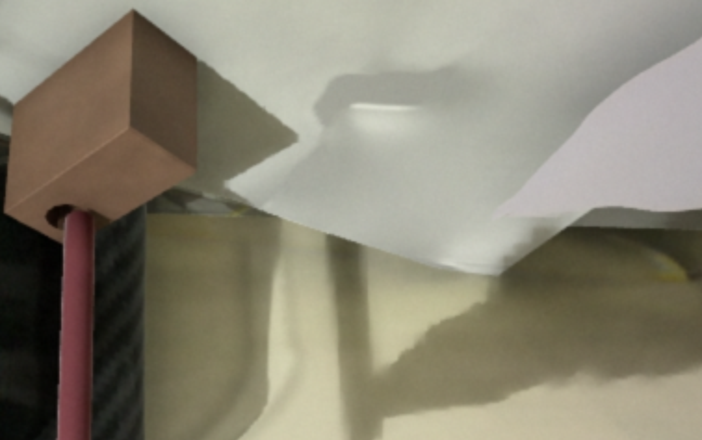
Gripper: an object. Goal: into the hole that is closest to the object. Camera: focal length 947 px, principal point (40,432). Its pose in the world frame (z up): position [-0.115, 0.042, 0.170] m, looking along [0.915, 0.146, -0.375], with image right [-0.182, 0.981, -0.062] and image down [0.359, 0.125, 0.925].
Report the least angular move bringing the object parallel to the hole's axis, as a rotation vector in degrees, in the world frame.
[1, 1, 0]

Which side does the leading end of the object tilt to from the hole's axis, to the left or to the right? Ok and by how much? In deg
Left, 1°

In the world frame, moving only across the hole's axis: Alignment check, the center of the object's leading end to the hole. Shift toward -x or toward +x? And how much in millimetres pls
+x, 2.9 mm

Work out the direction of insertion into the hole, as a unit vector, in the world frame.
[0.00, 0.00, -1.00]

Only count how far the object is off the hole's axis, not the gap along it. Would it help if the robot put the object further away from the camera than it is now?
Yes

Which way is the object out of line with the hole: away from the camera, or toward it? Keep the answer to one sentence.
It is out of line toward the camera.
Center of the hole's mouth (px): (67,217)
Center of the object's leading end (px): (80,217)
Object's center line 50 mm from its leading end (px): (75,372)
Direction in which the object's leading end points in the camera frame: [0.04, -0.92, 0.38]
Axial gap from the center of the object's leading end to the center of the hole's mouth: 1.2 mm
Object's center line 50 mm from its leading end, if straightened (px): (71,372)
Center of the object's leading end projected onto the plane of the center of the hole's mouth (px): (80,213)
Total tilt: 1°
